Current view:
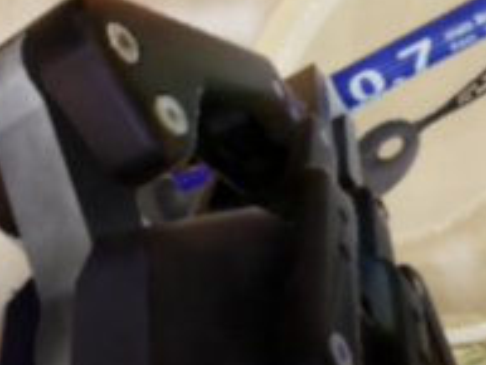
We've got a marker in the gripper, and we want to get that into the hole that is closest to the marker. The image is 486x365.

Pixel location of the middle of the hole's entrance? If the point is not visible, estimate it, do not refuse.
[173, 200]
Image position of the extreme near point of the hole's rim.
[160, 207]
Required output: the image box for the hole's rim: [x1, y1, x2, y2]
[156, 177, 188, 224]
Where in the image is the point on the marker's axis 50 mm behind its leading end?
[320, 102]
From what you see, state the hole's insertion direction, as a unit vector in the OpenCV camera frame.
[-0.83, 0.43, 0.36]
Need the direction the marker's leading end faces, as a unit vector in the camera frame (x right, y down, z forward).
[-0.83, 0.47, 0.29]
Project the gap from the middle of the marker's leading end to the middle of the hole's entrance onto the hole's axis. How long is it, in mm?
7.1 mm
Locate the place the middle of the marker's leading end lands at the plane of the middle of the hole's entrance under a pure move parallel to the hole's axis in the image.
[163, 186]
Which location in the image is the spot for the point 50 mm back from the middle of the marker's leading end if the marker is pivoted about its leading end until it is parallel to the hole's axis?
[321, 109]
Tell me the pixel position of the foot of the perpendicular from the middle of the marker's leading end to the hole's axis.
[190, 192]
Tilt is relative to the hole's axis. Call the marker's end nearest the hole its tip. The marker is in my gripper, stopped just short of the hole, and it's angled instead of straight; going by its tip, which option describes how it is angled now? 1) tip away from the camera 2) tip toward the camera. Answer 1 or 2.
2
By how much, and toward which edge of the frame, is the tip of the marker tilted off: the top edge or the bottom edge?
2° toward the bottom edge
